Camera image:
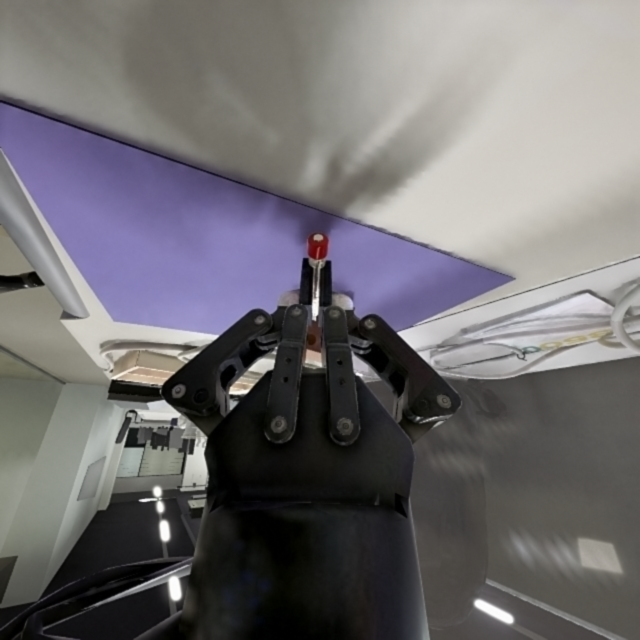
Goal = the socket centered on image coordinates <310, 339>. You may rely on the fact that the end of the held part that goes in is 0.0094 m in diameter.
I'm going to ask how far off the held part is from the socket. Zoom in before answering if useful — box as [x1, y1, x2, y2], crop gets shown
[260, 270, 360, 370]
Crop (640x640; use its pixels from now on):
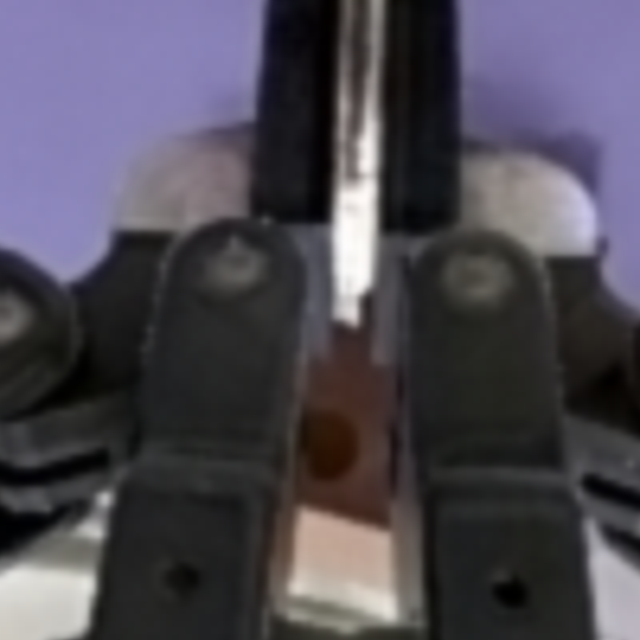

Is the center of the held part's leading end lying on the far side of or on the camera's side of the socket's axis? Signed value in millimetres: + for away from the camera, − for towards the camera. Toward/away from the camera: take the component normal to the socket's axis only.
6.1

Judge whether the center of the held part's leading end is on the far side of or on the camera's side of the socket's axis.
far side

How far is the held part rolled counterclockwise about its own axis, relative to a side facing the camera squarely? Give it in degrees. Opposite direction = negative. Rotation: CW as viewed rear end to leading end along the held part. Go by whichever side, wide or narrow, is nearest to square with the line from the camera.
-17

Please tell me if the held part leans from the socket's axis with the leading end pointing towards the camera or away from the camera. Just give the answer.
towards

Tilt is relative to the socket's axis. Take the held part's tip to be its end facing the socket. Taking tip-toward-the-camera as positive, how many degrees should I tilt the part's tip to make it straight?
-9 degrees

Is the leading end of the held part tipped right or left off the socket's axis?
left

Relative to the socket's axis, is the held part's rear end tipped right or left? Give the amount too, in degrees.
9° right

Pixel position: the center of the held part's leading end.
(346,317)

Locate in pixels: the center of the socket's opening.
(323,446)

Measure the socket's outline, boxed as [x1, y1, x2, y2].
[285, 410, 360, 482]

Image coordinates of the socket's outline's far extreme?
(313,411)

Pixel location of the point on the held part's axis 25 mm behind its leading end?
(352,193)

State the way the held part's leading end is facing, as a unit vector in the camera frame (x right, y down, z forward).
[-0.05, 0.55, 0.83]

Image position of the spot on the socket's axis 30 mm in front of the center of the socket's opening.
(297,366)

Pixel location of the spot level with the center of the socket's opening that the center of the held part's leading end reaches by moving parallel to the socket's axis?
(363,391)
